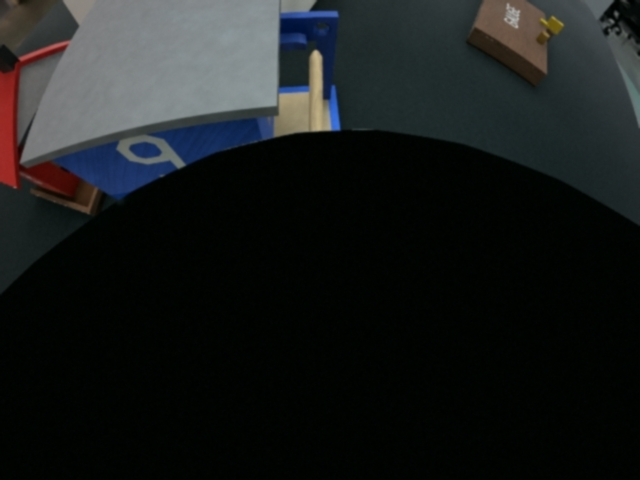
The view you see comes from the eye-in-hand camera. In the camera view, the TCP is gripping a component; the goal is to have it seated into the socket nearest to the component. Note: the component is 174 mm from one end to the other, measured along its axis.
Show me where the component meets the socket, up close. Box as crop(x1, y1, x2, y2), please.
crop(250, 10, 360, 120)
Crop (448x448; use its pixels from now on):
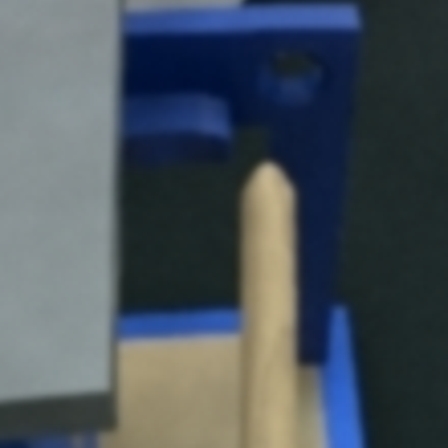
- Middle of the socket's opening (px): (293, 78)
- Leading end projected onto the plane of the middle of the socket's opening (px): (259, 70)
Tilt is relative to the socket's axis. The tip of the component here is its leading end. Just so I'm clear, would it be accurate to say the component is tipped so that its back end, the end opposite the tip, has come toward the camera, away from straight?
No
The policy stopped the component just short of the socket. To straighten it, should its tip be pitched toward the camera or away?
Its tip should be pitched away from the camera.
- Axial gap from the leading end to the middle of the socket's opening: 27 mm
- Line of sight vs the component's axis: 53 deg
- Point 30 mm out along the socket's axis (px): (306, 188)
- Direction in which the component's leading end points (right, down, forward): [0.00, -1.00, 0.00]
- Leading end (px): (268, 169)
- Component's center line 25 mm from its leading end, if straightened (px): (278, 279)
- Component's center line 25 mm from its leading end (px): (268, 297)
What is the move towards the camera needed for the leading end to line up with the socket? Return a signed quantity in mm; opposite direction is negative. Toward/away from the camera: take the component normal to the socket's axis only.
-2
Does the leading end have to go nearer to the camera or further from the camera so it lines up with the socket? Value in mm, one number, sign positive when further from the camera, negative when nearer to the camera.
2
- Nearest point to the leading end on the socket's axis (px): (305, 176)
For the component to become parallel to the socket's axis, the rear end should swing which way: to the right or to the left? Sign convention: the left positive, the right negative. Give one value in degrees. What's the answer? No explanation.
-4
